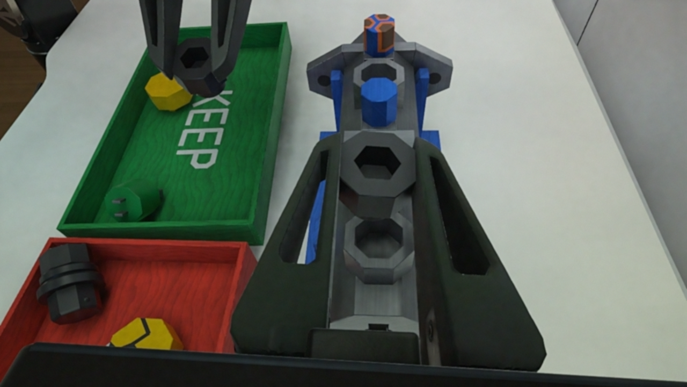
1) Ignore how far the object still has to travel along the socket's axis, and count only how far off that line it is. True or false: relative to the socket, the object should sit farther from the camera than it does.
False
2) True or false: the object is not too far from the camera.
False
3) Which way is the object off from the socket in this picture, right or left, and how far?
Left, 2.8 mm
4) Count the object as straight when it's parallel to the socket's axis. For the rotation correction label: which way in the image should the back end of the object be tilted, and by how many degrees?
Left, 6°
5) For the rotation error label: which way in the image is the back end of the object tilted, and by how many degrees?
Right, 6°
